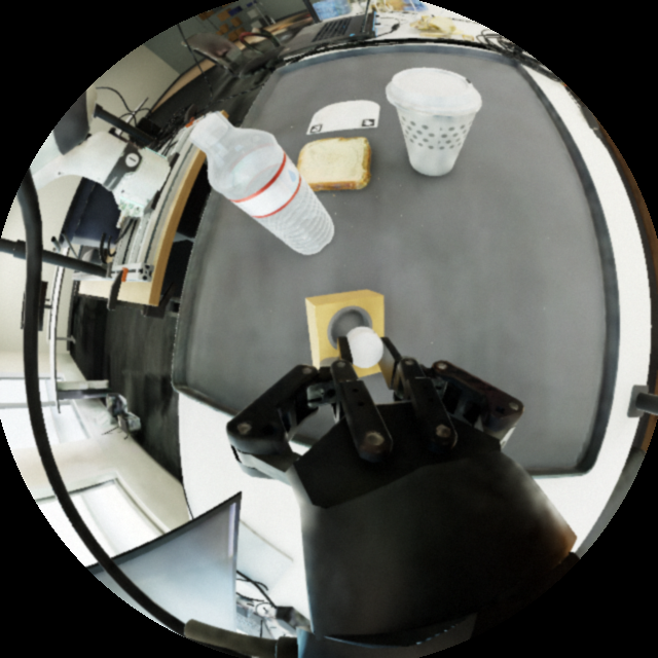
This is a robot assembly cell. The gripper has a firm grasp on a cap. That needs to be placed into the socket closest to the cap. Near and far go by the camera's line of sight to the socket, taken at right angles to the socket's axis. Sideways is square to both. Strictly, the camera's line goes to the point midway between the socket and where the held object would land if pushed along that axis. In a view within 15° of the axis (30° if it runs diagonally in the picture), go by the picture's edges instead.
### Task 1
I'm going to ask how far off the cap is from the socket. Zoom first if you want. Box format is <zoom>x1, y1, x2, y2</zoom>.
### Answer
<zoom>290, 280, 400, 390</zoom>
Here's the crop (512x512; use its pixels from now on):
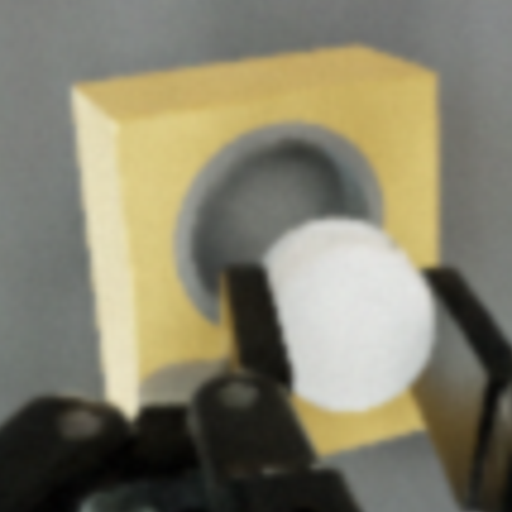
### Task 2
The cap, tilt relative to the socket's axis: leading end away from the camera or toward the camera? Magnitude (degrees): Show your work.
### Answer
If it were straight, the cap would be seen about 34° from end-on
It's seen about 19° from end-on
Its rear end leans 34 - 19 = 15° toward the camera, so its leading end points away from the camera
Answer: Away, 15°
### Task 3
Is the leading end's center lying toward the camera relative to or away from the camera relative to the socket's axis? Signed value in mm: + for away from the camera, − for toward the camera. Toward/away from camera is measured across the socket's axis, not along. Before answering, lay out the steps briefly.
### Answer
Leading end at (333, 302), socket at (283, 233)
Gap along the axis ≈ 14.4 mm
Pushed straight in, it lands at (297, 271)
Its miss has a component of 35.1 px away from the camera
Scale that way ≈ 5.1 px/mm
Offset = 35.1 / 5.1 = 6.9 mm
Answer: 6.9
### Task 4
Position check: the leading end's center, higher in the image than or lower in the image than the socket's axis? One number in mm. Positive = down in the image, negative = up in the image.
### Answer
3.3
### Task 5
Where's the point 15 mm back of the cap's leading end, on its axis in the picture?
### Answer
(352, 329)
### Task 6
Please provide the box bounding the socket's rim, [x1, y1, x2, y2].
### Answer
[192, 139, 369, 323]
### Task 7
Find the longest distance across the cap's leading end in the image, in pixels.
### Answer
171 px
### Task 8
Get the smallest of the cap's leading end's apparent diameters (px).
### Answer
161 px
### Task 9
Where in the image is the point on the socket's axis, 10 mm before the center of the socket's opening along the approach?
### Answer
(307, 253)
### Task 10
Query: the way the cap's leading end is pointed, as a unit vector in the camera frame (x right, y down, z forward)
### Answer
[-0.05, -0.20, 0.98]
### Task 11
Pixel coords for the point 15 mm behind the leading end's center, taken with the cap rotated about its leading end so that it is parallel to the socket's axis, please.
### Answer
(376, 339)
